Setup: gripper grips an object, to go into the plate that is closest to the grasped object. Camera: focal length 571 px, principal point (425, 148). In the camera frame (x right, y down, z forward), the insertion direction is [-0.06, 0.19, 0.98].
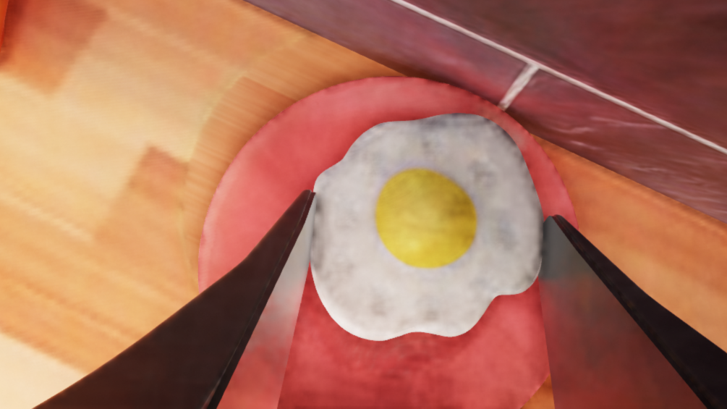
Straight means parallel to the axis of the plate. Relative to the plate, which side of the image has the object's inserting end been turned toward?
Left

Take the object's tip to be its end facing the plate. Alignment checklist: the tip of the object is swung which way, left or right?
left

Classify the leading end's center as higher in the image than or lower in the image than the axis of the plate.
Higher

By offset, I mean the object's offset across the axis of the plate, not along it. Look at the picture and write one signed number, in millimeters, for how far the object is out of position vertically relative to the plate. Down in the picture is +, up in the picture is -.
-9.0 mm

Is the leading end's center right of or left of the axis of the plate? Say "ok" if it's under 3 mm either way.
Right

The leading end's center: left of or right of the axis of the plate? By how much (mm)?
Right, 6.1 mm

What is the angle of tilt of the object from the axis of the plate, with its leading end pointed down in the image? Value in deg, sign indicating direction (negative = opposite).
+5

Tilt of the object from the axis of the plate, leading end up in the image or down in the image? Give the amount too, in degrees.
Down, 5 degrees

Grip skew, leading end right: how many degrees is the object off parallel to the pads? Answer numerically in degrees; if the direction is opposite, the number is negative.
0

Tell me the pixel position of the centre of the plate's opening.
(398, 259)

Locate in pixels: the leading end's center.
(424, 222)

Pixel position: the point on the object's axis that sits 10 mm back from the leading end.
(429, 215)

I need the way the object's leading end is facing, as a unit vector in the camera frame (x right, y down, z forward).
[-0.11, 0.26, 0.96]

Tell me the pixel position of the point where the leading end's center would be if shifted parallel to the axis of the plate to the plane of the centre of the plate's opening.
(422, 223)

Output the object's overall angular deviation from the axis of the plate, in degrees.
6 degrees
